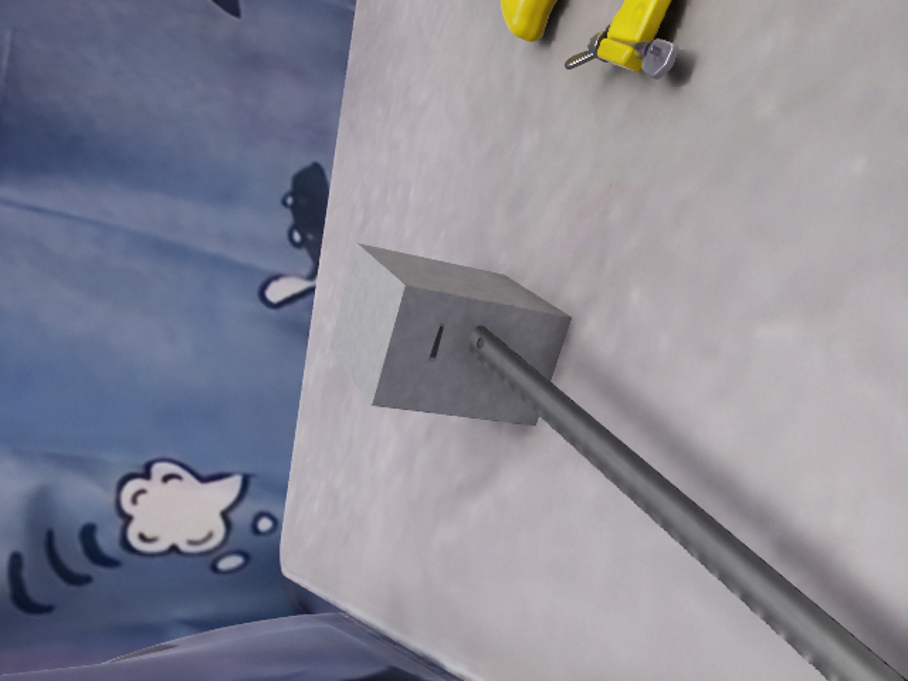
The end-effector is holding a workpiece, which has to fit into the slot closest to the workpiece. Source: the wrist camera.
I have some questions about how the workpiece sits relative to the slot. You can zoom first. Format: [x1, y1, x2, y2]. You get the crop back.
[400, 260, 550, 410]
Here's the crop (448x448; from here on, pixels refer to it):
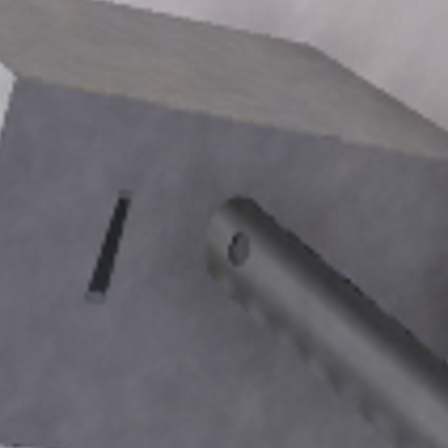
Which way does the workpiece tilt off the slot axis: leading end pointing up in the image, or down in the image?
Up
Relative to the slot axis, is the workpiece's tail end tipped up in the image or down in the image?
Down
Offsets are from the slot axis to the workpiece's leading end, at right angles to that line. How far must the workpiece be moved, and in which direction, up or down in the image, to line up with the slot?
6.8 mm down
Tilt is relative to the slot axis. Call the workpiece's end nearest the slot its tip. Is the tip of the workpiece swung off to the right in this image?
No.
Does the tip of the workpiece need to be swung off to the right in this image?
Yes.
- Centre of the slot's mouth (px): [112, 246]
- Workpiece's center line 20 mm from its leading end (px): [303, 302]
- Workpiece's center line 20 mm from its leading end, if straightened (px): [287, 286]
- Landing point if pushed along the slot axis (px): [166, 184]
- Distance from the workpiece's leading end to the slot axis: 9.6 mm
